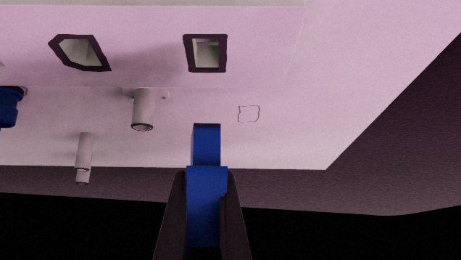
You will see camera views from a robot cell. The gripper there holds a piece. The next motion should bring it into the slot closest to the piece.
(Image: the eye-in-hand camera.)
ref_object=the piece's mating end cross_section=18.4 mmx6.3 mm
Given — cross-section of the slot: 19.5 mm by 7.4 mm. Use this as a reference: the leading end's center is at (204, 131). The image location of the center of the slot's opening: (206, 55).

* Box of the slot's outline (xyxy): [191, 38, 219, 69]
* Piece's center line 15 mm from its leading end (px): (203, 193)
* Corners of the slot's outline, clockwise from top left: (191, 38), (218, 38), (219, 69), (195, 69)
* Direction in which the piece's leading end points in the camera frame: [0.01, -0.93, 0.36]
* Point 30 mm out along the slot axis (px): (203, 157)
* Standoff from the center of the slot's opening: 24.8 mm
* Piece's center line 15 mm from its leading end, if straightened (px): (202, 192)
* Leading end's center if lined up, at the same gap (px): (203, 138)
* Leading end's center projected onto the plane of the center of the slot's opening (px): (207, 45)

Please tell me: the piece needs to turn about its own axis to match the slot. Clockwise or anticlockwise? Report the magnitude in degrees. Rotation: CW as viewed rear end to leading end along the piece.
Anticlockwise, 6 degrees

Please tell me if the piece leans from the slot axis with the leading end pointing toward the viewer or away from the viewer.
Toward

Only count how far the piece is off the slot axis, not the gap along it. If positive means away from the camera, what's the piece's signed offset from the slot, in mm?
-5.9 mm

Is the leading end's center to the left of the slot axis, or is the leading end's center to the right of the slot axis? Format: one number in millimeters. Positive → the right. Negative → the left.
0.2

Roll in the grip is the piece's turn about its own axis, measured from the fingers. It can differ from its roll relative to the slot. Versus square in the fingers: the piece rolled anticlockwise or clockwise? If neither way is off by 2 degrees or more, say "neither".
Clockwise
